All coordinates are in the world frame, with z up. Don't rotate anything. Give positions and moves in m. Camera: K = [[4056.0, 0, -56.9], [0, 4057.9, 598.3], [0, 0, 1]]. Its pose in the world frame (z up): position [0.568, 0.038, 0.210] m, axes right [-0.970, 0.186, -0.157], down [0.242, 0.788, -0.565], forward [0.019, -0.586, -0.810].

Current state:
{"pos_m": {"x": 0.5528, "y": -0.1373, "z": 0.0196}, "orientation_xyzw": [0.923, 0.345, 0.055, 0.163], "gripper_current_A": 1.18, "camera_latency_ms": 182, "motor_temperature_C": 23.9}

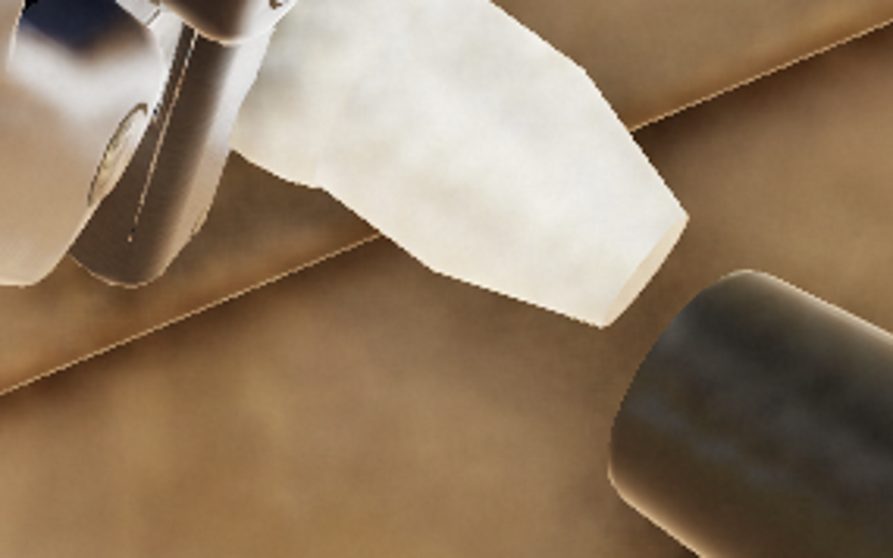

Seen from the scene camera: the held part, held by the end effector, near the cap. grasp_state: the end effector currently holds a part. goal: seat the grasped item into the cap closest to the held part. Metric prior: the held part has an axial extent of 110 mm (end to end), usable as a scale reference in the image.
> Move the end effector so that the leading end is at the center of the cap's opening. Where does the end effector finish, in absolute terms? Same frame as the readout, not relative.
{"x": 0.5516, "y": -0.1320, "z": 0.0150}
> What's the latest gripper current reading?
1.18 A
